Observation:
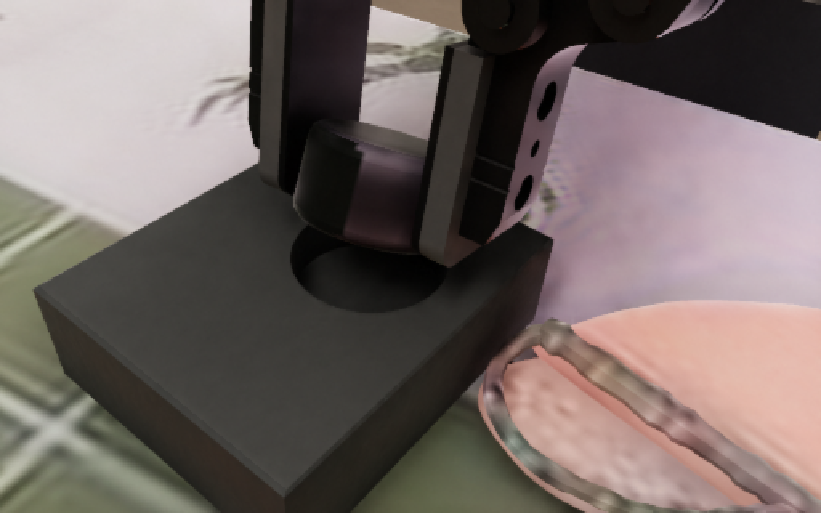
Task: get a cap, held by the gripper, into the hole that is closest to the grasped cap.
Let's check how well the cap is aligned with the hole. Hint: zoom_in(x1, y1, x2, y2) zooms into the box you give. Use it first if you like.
zoom_in(190, 40, 540, 390)
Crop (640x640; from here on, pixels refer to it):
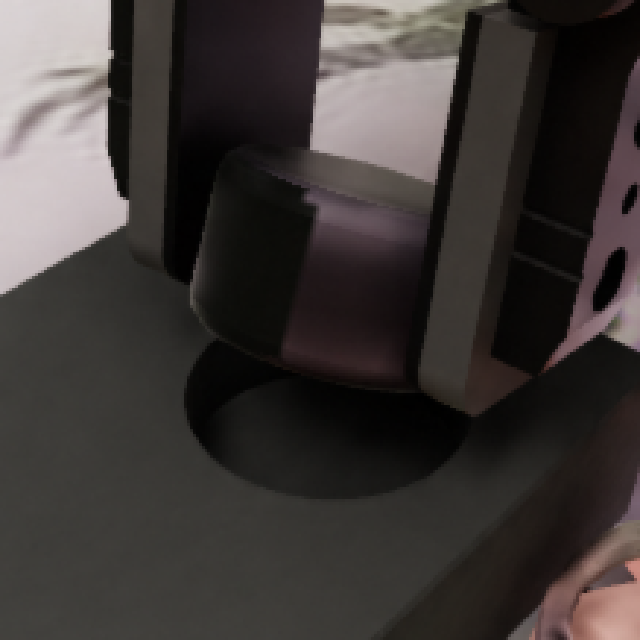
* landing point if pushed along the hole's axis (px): (324,391)
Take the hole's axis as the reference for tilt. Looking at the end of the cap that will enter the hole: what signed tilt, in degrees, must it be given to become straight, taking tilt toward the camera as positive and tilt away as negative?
-23.6°
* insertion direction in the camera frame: [-0.06, 0.74, 0.67]
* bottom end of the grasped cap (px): (326,343)
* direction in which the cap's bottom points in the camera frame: [-0.26, 0.92, 0.29]
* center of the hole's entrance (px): (330,394)
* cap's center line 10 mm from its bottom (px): (349,252)
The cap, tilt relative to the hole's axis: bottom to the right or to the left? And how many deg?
12.1° left
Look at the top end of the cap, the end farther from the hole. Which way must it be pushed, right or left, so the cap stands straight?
Left
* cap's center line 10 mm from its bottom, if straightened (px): (328,266)
